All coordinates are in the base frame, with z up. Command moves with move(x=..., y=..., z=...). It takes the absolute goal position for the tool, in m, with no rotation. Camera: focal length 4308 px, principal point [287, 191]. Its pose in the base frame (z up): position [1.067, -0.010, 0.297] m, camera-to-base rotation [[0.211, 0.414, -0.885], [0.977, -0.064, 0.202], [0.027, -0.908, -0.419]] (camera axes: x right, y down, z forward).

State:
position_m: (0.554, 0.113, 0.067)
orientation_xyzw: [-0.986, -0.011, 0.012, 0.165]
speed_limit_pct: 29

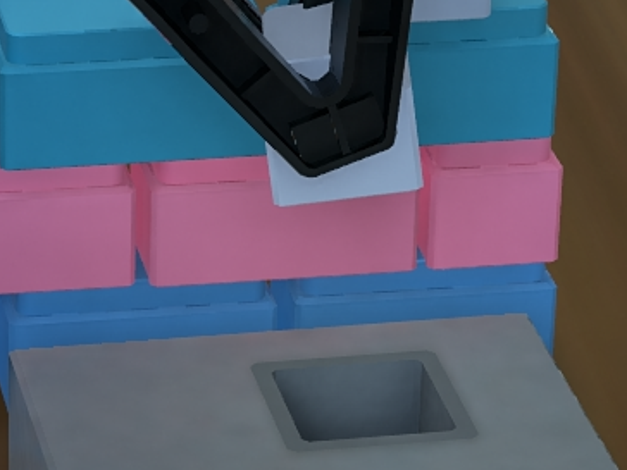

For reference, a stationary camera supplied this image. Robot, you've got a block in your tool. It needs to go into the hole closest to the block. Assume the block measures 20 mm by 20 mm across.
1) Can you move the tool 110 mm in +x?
move(x=0.664, y=0.113, z=0.067)

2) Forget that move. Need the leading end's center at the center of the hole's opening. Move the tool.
move(x=0.561, y=0.115, z=0.035)
